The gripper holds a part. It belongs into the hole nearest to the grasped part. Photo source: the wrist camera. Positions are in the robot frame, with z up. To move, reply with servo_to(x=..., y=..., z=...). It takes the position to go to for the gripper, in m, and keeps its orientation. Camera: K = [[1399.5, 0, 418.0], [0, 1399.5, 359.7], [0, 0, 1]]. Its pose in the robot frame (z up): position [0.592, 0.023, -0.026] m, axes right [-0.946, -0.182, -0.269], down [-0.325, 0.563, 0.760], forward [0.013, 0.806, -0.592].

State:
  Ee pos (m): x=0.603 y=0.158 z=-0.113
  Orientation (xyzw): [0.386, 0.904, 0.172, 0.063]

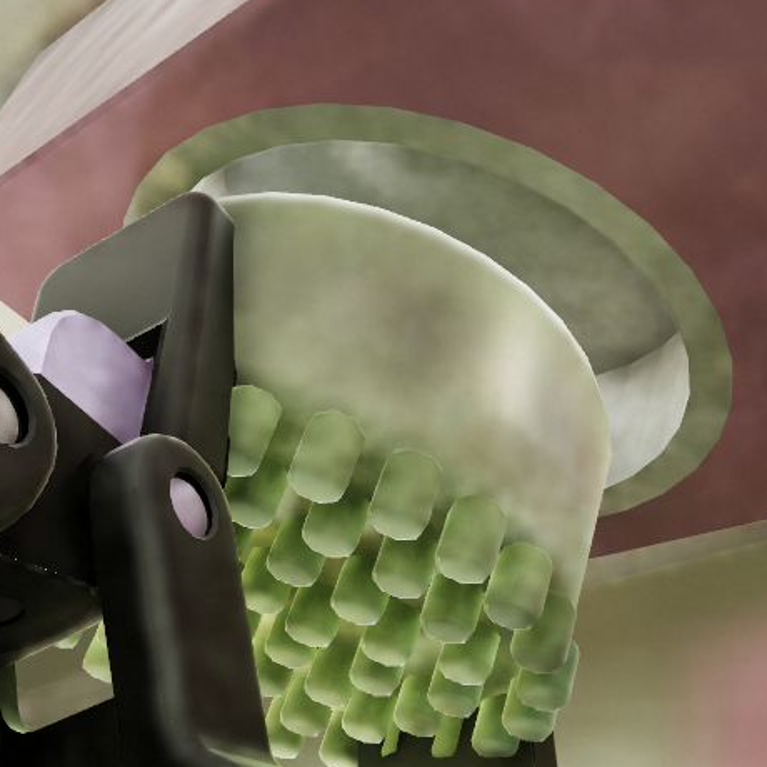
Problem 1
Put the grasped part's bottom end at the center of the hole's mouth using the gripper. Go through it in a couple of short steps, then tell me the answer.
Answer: Now at x=0.603 y=0.158 z=-0.113
Move by x=-0.006 y=-0.003 z=-0.004
x: 0.603 - 0.006 = 0.597
y: 0.158 - 0.003 = 0.155
z: -0.113 - 0.004 = -0.117
Answer: servo_to(x=0.597, y=0.155, z=-0.117)
